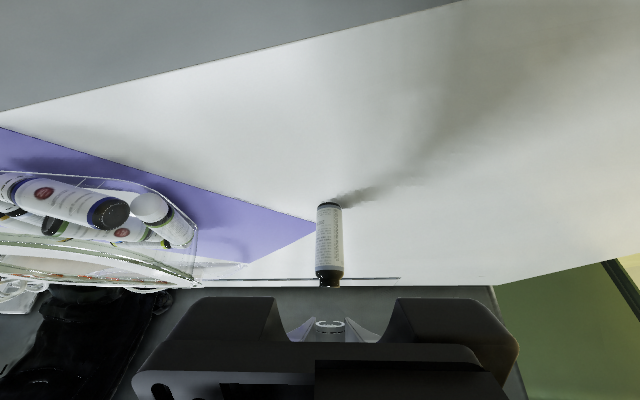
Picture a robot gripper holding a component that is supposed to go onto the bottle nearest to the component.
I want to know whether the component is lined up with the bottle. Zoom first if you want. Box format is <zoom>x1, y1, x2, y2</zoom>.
<zoom>280, 260, 380, 360</zoom>
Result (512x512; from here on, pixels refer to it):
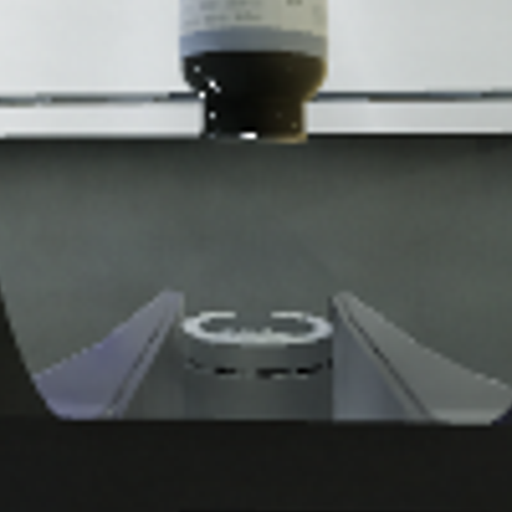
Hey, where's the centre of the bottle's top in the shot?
(253, 137)
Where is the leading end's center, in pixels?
(257, 326)
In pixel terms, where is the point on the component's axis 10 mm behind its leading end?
(258, 411)
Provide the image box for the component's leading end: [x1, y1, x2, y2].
[181, 310, 334, 343]
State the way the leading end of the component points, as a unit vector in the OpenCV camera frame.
[0.01, -0.93, 0.36]
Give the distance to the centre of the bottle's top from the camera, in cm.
17.1 cm
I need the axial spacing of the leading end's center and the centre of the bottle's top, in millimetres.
24 mm
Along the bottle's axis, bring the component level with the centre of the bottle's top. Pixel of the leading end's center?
(256, 135)
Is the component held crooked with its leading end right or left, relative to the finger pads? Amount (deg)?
0 degrees
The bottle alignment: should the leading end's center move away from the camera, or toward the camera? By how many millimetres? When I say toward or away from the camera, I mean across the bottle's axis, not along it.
Unclear from this view: somewhere between 18 mm toward and 10 mm away. I'd look again from closer, or from another side.
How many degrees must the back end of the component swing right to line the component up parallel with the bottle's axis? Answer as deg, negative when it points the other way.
0
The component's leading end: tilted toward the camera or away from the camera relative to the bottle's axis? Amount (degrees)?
toward, 9 degrees
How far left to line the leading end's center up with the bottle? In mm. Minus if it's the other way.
0
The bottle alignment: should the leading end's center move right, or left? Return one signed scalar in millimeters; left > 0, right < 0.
0
